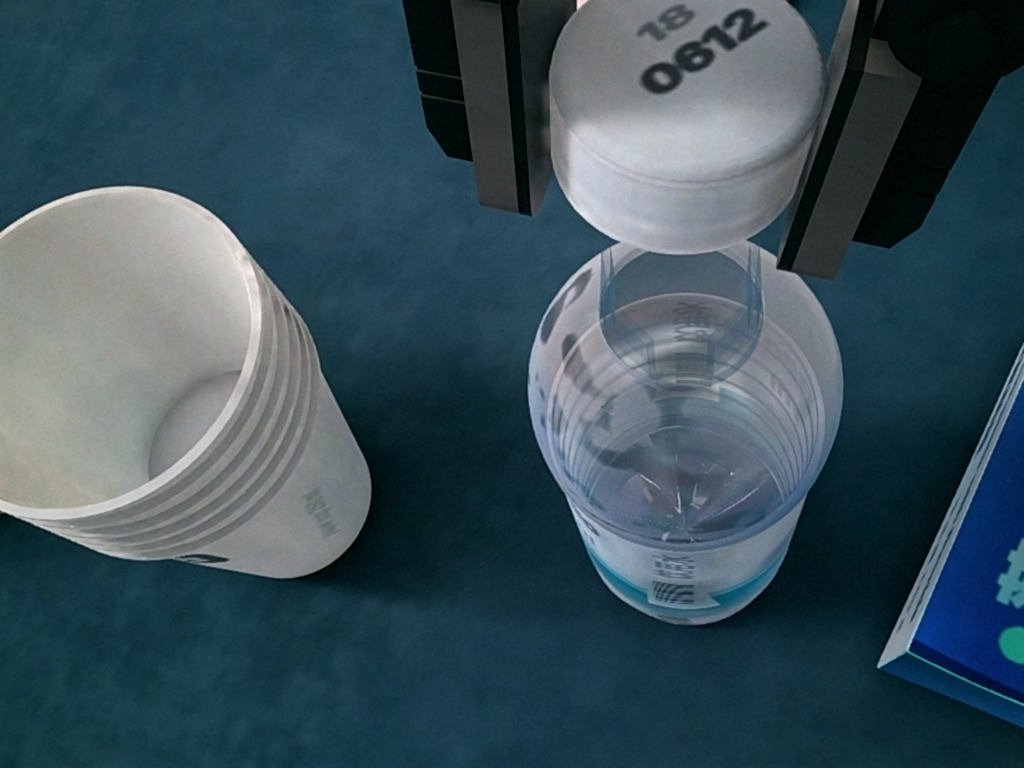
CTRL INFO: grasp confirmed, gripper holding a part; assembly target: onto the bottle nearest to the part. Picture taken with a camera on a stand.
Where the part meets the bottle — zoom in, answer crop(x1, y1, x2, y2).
crop(480, 0, 950, 470)
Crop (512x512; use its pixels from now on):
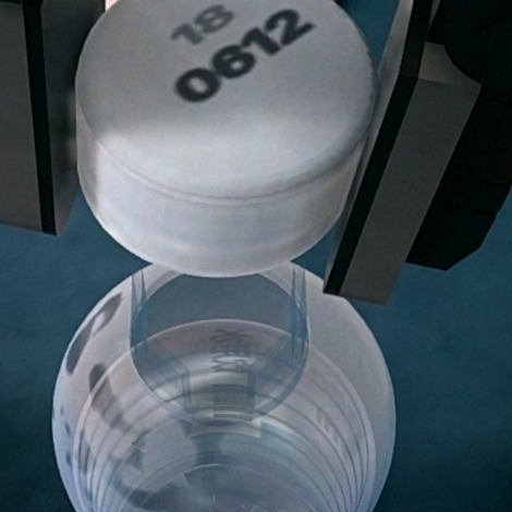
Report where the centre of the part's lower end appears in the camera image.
[213, 167]
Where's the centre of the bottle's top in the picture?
[217, 295]
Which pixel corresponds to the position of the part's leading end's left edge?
[78, 166]
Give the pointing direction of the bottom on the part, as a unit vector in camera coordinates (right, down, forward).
[0.05, 0.43, 0.90]
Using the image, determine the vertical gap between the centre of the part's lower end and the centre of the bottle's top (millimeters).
30.8
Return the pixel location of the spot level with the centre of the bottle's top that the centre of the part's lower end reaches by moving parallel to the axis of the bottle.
[216, 293]
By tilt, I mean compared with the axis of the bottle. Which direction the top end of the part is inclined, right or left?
It is inclined to the right.
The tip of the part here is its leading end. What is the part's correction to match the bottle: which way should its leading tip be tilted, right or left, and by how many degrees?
Right, 6 degrees
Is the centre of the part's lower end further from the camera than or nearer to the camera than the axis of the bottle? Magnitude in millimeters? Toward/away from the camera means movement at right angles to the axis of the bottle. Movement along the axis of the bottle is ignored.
0.3 mm further
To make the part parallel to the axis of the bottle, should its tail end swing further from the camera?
no
